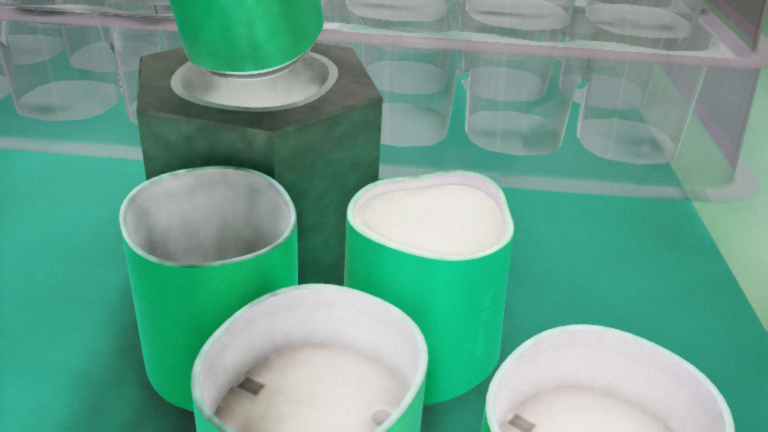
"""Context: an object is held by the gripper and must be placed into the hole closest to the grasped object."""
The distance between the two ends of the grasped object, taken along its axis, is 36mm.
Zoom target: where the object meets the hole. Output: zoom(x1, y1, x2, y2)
zoom(100, 0, 370, 270)
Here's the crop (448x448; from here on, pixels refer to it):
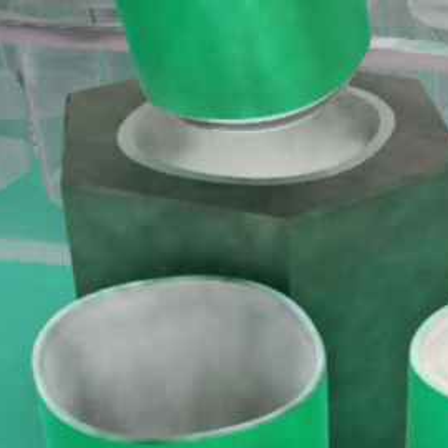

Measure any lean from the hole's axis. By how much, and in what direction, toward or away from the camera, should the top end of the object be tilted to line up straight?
8° away from the camera

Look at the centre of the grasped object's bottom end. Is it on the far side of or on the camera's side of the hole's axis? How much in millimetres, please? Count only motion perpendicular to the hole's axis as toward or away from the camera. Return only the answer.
Far side, 5 mm

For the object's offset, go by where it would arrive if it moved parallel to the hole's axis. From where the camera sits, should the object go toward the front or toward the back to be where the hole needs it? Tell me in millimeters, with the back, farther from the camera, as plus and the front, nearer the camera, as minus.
-5 mm

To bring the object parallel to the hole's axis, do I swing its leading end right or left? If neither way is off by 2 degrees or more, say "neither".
Left

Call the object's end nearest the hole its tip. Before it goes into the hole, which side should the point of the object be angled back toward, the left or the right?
It should be angled back toward the left.

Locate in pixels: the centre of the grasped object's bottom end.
[264, 85]

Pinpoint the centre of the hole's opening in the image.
[260, 124]

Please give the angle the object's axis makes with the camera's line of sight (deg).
61 degrees

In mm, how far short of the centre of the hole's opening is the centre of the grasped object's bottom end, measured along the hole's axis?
3 mm

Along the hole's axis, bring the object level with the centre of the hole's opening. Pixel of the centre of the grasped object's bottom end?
[265, 110]

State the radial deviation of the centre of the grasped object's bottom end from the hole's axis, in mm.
5 mm
